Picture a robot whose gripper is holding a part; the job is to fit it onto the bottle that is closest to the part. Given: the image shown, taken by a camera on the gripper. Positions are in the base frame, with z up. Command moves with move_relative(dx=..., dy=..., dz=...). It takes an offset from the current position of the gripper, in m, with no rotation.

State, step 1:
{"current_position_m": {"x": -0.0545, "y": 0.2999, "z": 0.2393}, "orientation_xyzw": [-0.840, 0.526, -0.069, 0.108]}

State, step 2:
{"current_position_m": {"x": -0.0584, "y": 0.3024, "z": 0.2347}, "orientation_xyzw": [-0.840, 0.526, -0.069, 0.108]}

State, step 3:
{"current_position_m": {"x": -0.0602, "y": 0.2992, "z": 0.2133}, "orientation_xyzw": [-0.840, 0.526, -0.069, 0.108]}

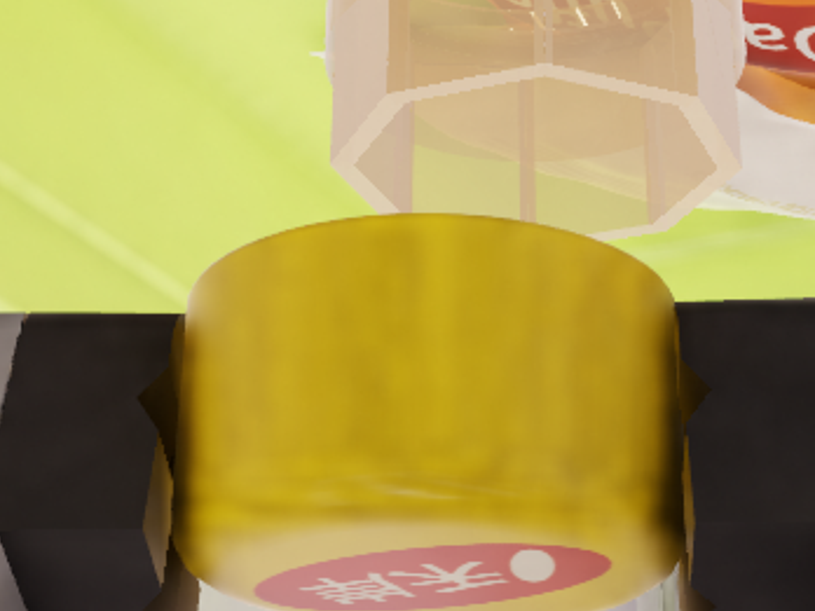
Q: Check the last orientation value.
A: [-0.840, 0.526, -0.069, 0.108]
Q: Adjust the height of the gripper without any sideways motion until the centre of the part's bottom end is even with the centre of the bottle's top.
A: move_relative(dx=0.0000, dy=0.0000, dz=-0.0069)
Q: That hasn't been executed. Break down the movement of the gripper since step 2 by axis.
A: {"x": -0.0018, "y": -0.0032, "z": -0.0214}
